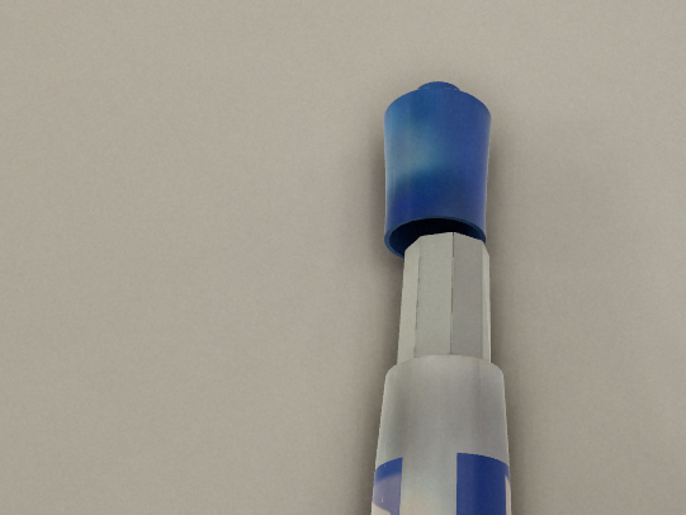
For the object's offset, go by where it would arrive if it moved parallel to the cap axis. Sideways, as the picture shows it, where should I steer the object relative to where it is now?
Further left
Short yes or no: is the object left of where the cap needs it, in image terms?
No
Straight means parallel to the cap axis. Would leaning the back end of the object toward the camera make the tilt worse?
Yes
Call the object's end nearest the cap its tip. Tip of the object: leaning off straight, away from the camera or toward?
Away
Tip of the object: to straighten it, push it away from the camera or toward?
Toward
